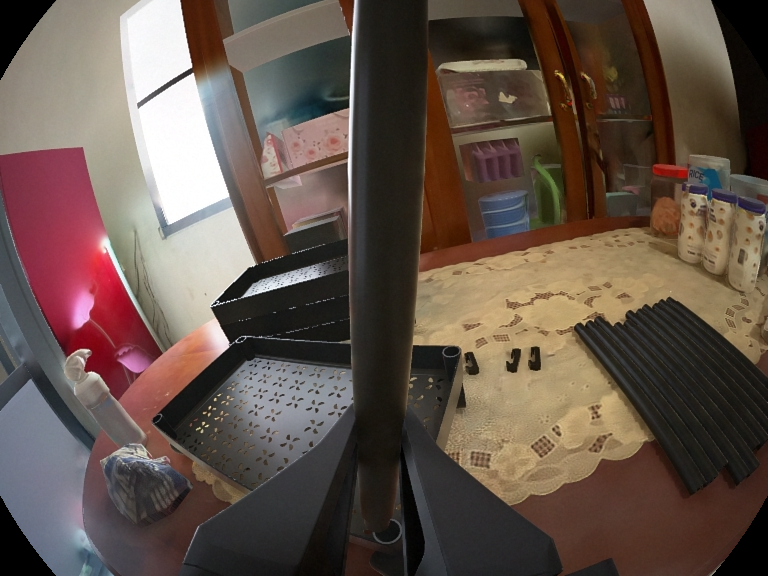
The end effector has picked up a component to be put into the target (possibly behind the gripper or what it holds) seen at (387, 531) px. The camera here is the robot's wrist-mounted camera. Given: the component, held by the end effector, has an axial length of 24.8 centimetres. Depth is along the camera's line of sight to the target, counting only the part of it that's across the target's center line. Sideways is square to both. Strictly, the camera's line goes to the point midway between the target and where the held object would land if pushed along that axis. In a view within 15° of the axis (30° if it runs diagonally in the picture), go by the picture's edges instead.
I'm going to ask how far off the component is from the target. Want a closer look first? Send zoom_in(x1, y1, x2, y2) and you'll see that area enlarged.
zoom_in(310, 460, 410, 560)
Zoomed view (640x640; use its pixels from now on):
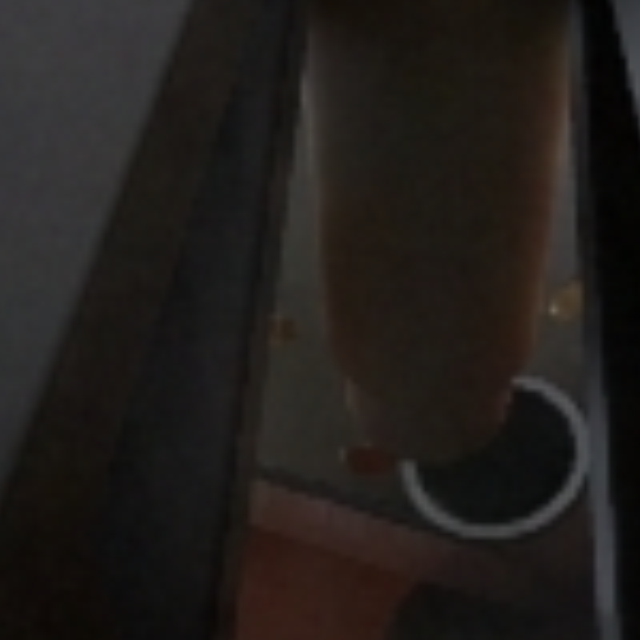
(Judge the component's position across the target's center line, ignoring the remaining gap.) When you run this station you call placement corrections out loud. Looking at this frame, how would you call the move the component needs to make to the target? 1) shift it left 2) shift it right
2
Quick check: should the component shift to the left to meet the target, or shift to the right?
It should shift to the right.
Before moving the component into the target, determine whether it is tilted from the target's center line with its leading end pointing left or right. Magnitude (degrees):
13 deg left
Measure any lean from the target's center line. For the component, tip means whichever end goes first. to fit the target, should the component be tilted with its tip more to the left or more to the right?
right
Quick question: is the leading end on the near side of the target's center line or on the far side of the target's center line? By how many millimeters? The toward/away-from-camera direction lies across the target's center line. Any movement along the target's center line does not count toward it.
3.4 mm to the far side
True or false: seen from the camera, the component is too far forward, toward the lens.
False
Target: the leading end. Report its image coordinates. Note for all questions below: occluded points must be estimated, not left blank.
(428, 399)
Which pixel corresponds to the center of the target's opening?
(495, 454)
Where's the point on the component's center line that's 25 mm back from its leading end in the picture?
(431, 284)
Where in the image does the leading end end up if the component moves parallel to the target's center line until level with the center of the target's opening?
(461, 438)
